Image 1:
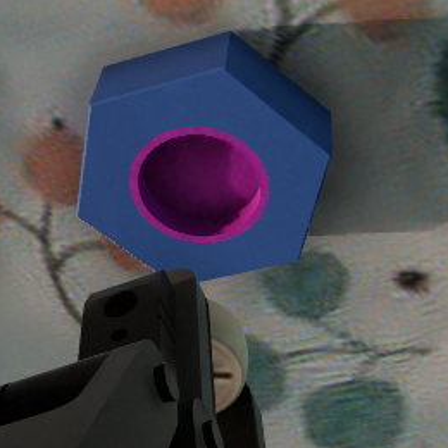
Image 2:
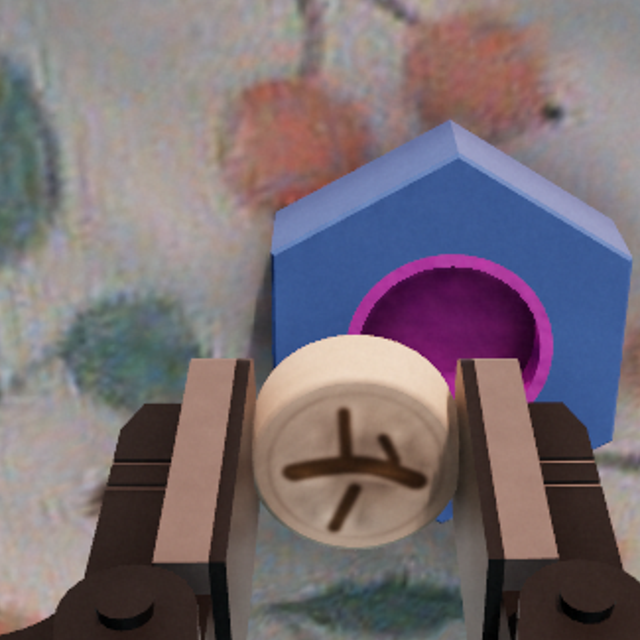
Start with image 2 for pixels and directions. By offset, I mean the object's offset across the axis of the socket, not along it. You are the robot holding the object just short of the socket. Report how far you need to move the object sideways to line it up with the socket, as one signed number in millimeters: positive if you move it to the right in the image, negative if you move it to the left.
+13.1 mm
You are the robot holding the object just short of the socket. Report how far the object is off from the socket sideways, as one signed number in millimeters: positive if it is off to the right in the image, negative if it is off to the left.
-13.1 mm
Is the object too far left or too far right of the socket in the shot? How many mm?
Left, 13.1 mm
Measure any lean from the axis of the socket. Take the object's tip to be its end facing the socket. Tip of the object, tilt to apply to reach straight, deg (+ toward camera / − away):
-4.5°
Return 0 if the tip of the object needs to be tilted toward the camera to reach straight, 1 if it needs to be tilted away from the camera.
1
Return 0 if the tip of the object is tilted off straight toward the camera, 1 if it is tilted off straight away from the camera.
0
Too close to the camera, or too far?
Too close.
